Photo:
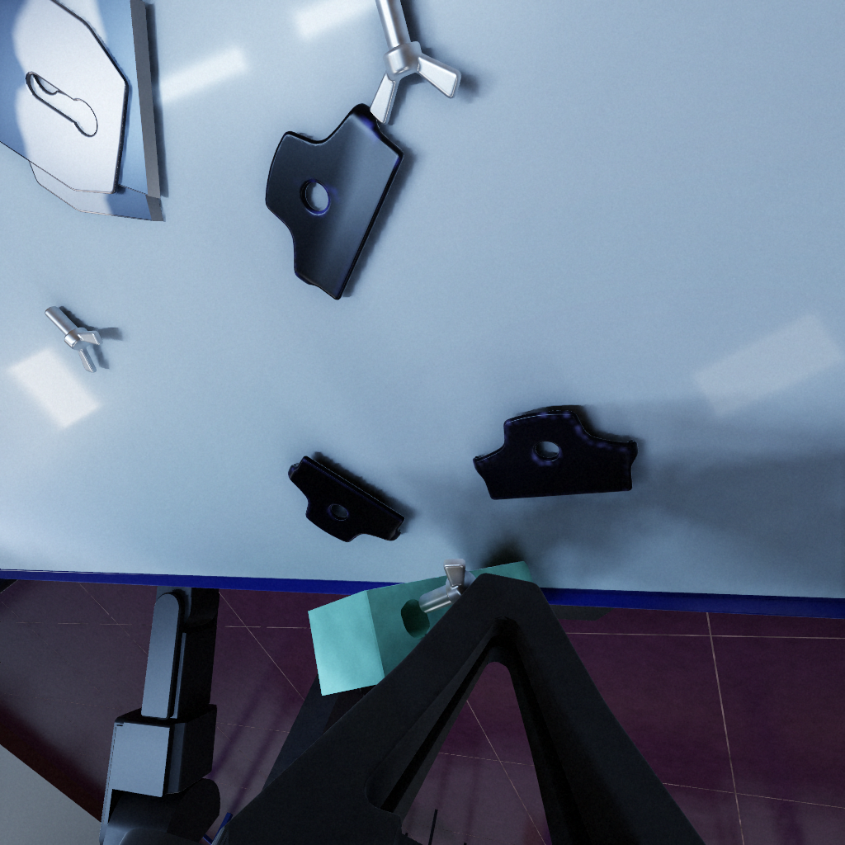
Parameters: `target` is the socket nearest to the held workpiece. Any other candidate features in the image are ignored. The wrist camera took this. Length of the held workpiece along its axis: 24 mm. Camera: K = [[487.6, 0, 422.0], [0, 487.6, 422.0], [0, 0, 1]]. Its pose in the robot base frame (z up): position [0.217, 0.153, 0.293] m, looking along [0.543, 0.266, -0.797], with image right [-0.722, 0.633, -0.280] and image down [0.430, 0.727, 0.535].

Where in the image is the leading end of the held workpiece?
(424, 604)
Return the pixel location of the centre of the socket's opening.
(415, 618)
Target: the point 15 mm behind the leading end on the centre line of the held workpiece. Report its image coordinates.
(465, 587)
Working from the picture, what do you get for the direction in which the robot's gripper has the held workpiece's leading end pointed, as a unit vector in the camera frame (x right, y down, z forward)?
[-0.66, 0.49, 0.57]
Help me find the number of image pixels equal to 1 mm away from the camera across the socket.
2.5
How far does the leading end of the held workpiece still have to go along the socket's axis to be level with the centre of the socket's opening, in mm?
4.7 mm
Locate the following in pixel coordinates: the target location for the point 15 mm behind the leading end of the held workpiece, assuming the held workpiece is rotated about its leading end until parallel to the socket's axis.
(468, 590)
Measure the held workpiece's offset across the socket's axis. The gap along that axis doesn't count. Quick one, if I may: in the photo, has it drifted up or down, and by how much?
Up, 2.6 mm
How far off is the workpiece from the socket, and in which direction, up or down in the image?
2.6 mm up
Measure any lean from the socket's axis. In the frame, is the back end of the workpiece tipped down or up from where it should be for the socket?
up
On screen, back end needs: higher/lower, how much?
Lower, 3°
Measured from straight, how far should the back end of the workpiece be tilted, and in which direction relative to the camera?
4°, away from the camera
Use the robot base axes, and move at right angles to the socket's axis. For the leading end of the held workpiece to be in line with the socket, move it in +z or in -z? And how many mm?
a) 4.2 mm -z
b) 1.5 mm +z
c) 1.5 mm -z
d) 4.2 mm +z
b
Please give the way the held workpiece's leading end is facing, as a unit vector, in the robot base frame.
[1.00, 0.09, -0.01]
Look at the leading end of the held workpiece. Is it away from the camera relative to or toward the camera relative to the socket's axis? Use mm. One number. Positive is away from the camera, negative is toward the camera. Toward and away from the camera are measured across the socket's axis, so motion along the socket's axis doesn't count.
-0.4
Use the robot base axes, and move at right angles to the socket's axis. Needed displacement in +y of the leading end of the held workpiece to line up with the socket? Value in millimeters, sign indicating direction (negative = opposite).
2.2
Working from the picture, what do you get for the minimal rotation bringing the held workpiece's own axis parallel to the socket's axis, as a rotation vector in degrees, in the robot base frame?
[0, 0, -5]
